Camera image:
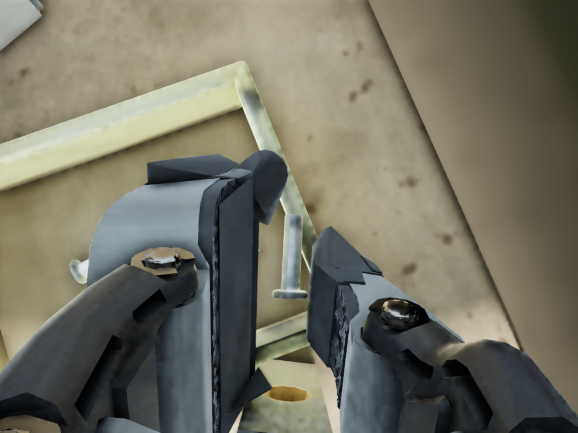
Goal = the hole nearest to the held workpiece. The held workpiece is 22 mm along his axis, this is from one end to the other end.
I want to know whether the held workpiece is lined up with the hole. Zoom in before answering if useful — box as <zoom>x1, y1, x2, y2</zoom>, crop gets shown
<zoom>100, 163, 370, 433</zoom>
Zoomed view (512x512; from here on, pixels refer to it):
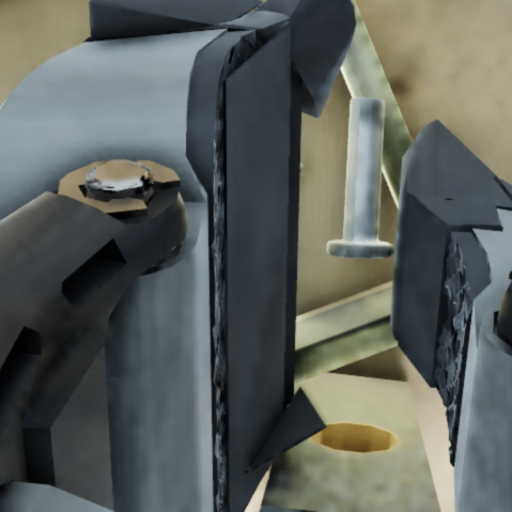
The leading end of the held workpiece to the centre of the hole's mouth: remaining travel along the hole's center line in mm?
25 mm
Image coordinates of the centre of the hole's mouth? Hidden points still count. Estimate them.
(353, 437)
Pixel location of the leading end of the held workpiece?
(359, 255)
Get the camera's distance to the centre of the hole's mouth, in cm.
12.6 cm
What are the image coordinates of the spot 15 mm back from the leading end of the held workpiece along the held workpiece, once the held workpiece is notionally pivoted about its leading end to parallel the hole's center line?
(371, 150)
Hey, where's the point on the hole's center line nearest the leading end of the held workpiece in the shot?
(374, 256)
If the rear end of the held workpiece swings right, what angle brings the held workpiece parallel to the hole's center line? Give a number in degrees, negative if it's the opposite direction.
4
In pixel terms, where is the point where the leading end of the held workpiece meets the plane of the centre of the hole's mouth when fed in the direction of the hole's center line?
(339, 436)
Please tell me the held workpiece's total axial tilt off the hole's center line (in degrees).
4
